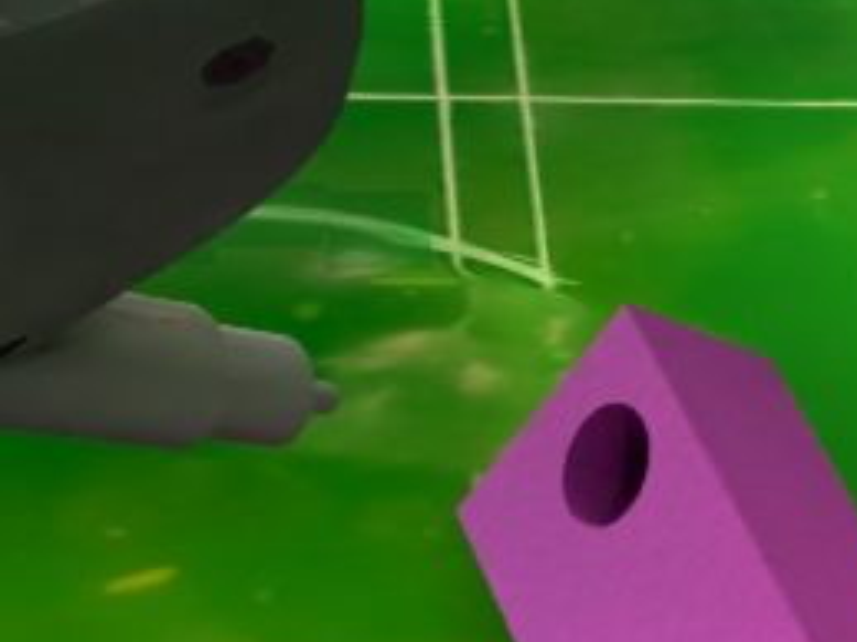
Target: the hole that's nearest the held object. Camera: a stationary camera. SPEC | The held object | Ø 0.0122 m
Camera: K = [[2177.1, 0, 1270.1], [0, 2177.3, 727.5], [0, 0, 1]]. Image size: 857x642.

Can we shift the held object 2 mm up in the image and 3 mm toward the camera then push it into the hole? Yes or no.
No. That move goes the wrong way. Tilt the held object's back end 7 deg up in the image and 7 deg away from the camera, pivoting on its leading end. Move the held object 2 mm up in the image and 3 mm away from the camera. Then guide it straight in.
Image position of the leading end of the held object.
(336, 400)
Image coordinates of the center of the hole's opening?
(605, 465)
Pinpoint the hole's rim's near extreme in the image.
(645, 477)
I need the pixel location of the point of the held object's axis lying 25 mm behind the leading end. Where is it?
(69, 360)
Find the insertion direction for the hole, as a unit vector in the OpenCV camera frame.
[0.54, 0.15, 0.83]
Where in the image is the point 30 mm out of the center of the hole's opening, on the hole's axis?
(343, 383)
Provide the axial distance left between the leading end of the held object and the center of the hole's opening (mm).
32 mm
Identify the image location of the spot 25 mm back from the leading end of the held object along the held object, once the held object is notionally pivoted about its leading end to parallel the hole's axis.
(56, 314)
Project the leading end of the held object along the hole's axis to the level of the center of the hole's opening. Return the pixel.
(618, 486)
